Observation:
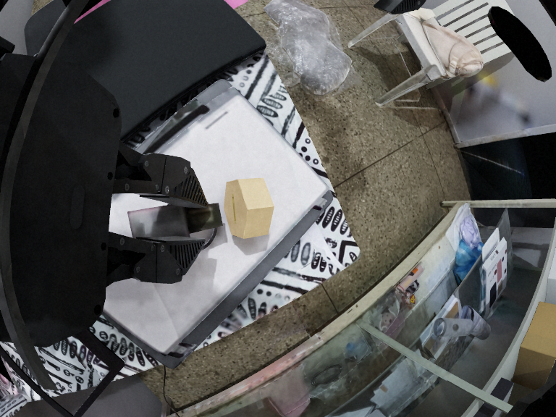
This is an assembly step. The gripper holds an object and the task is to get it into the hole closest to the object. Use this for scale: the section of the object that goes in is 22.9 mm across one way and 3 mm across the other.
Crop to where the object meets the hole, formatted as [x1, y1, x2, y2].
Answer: [120, 150, 270, 300]
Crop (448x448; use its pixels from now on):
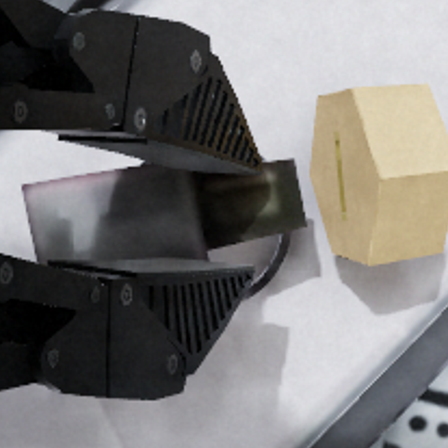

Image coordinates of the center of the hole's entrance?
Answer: [340, 176]

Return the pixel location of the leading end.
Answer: [300, 192]

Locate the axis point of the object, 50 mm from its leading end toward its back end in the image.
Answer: [151, 221]

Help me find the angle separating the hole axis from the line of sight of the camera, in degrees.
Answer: 69°

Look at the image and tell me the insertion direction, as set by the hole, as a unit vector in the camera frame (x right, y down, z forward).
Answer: [0.85, -0.11, 0.52]

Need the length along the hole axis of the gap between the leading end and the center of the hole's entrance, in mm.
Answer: 13.5 mm

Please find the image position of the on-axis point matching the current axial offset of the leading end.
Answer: [301, 181]

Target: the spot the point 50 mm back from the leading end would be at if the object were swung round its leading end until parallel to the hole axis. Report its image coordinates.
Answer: [146, 211]

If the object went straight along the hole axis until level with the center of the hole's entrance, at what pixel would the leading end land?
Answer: [339, 187]

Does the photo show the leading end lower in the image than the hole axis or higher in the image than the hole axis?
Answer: Lower

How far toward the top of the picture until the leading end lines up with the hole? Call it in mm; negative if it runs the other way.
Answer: 3.5

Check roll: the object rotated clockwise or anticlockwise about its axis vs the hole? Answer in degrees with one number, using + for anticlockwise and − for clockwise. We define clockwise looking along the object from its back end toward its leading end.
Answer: -2

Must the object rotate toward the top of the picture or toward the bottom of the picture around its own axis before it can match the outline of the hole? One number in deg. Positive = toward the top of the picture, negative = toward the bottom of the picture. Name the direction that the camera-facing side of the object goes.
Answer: 2

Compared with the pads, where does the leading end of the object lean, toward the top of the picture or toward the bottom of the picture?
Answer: Up

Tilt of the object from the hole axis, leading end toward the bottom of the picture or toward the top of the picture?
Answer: Up

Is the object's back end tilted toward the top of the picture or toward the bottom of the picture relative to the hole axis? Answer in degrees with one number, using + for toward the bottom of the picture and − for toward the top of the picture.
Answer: 3

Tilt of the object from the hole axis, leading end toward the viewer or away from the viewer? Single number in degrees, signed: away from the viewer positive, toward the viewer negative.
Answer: 7
